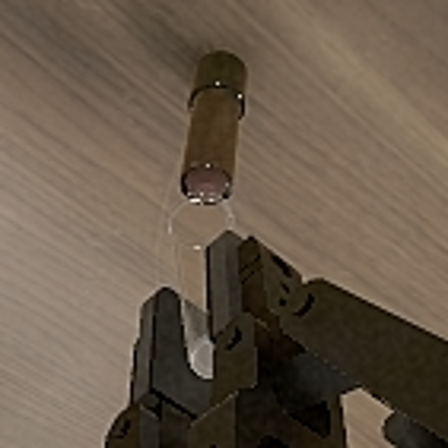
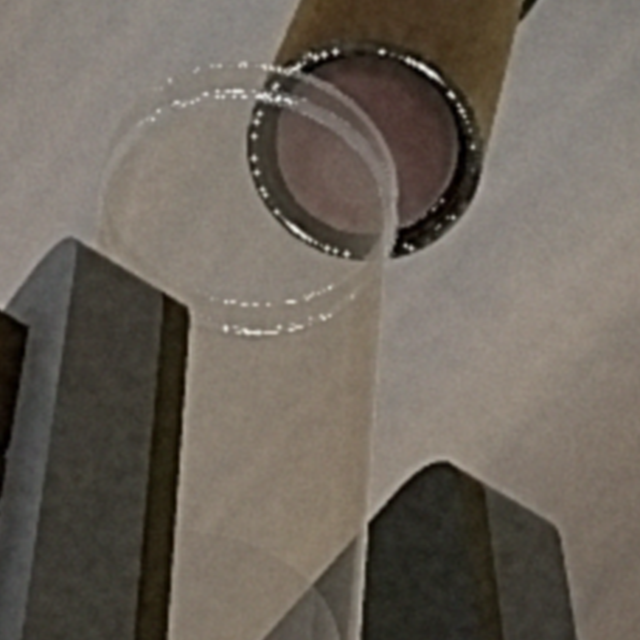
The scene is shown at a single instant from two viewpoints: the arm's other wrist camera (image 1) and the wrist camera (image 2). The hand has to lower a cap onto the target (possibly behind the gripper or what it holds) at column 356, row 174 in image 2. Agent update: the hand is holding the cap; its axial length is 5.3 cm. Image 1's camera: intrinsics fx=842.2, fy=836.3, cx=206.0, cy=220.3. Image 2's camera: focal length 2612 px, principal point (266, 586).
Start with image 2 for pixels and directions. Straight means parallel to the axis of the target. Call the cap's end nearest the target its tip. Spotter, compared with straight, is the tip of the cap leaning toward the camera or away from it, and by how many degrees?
Toward the camera, 9.0°

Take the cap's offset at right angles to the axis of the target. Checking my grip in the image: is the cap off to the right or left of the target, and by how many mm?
Left, 5.9 mm

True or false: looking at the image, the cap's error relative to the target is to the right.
False

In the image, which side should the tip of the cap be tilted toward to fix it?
Right
